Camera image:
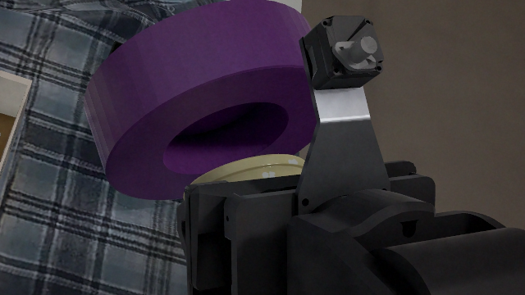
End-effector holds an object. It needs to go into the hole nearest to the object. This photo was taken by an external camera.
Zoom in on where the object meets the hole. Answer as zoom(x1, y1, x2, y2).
zoom(150, 65, 380, 295)
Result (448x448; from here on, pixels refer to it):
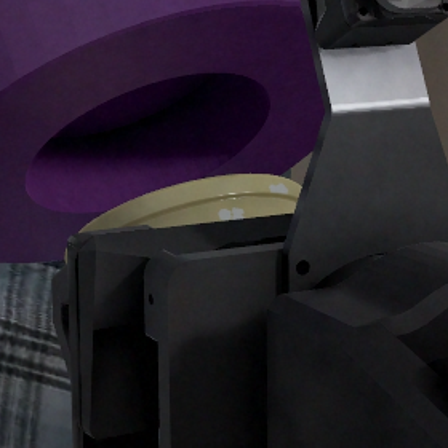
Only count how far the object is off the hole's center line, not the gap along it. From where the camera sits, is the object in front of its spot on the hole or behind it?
in front
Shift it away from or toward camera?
Away
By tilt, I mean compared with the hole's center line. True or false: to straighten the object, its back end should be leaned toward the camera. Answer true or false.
true
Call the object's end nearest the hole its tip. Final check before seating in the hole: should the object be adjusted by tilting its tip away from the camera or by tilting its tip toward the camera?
It should be adjusted by tilting its tip 3° away from the camera.
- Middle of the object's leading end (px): [185, 225]
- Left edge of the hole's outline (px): [28, 195]
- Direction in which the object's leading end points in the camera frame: [-0.26, -0.90, 0.36]
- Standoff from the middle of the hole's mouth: 33.8 mm
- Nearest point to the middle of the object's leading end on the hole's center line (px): [188, 243]
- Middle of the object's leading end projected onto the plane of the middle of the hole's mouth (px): [145, 126]
